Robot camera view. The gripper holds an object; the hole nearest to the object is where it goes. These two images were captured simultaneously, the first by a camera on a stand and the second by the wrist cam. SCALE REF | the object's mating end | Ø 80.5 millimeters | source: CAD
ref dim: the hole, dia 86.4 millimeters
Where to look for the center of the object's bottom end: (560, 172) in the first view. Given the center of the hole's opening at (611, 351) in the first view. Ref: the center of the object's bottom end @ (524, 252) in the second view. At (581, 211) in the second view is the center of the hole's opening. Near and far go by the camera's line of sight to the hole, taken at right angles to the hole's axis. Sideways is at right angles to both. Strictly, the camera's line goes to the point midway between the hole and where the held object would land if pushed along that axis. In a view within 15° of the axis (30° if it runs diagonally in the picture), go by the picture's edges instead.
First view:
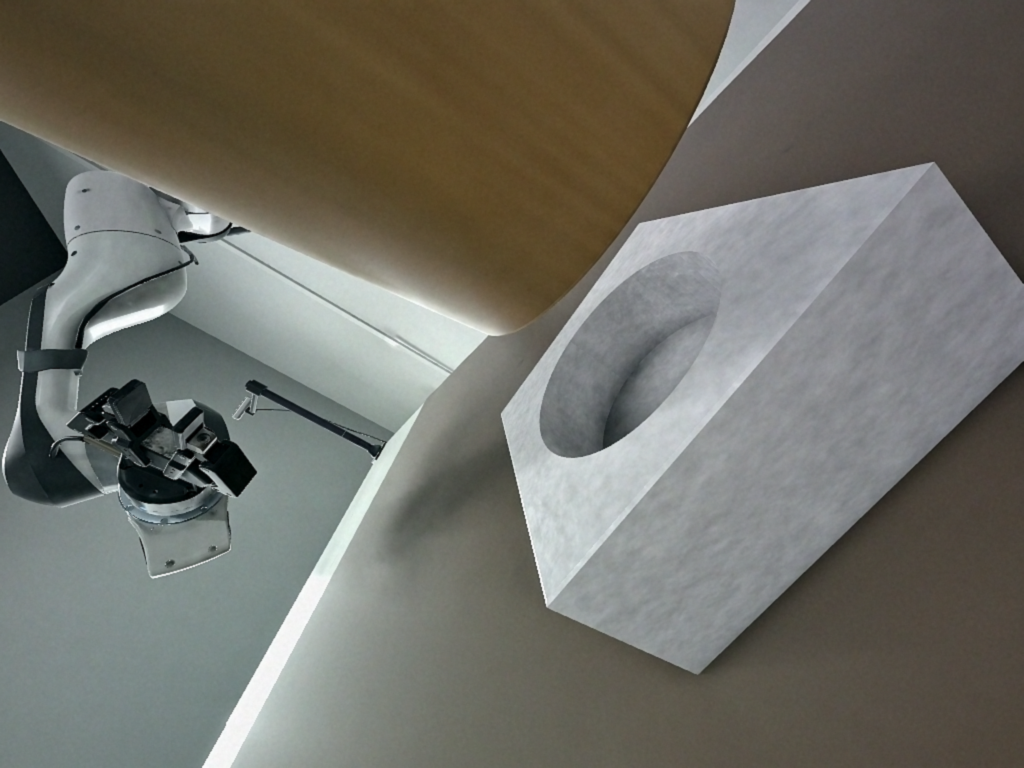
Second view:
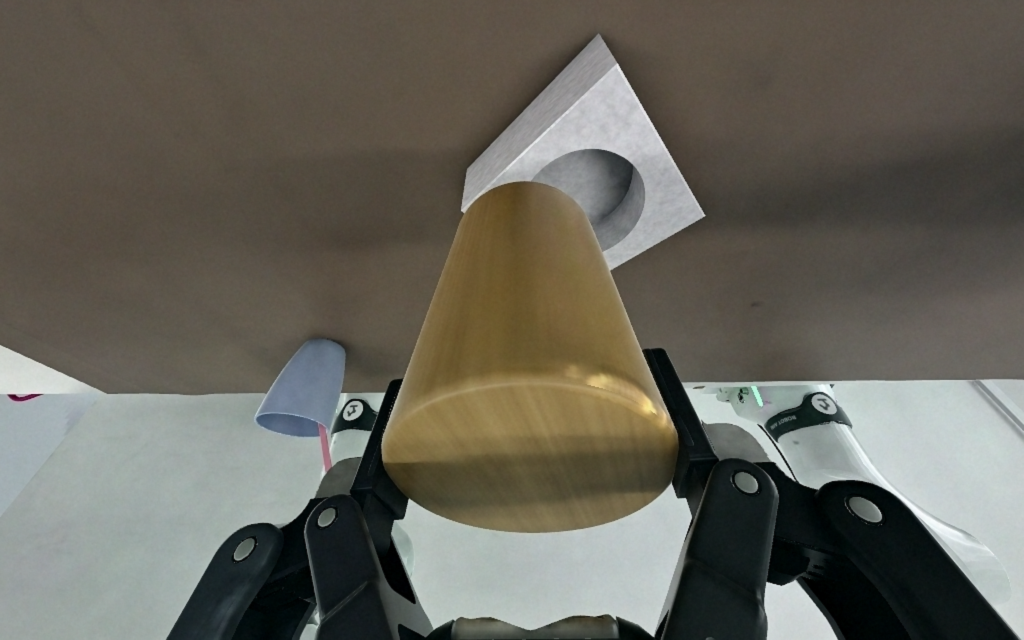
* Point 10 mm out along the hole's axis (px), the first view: (590, 336)
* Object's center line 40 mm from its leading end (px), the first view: (384, 45)
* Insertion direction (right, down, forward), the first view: [0.81, 0.52, 0.28]
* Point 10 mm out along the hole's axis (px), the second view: (583, 220)
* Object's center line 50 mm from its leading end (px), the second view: (525, 302)
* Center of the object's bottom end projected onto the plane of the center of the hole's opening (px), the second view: (522, 199)
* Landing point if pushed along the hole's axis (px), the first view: (717, 309)
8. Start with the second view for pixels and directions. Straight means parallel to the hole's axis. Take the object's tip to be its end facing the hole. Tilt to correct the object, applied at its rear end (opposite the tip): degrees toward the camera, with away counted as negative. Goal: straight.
-14°
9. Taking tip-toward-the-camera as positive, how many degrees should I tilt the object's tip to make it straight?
14 degrees
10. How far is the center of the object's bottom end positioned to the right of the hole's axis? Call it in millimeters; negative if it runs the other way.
-39.0
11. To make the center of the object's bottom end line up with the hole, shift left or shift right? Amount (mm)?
Right, 39.0 mm
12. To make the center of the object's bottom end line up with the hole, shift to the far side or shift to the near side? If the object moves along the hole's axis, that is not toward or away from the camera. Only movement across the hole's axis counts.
Far side
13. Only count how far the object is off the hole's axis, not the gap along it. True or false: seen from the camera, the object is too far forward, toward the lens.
True
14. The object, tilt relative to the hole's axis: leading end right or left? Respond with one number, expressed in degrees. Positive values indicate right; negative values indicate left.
-1
